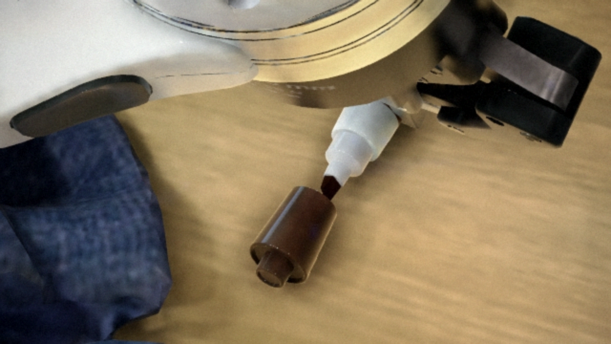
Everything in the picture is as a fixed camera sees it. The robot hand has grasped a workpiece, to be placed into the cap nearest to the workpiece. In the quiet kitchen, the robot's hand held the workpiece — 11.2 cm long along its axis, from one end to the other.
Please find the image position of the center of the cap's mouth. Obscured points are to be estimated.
(314, 202)

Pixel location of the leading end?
(324, 198)

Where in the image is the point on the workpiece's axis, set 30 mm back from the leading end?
(369, 122)

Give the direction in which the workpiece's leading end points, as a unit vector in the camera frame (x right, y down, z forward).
[-0.46, 0.76, -0.46]

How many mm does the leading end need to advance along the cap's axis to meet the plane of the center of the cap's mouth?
3 mm

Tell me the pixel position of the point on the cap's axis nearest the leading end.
(318, 194)

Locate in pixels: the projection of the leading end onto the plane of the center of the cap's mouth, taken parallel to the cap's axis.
(319, 206)

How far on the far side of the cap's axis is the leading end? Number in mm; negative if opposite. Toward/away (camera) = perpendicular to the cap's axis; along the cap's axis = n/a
0

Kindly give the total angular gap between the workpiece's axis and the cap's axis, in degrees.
0.2°
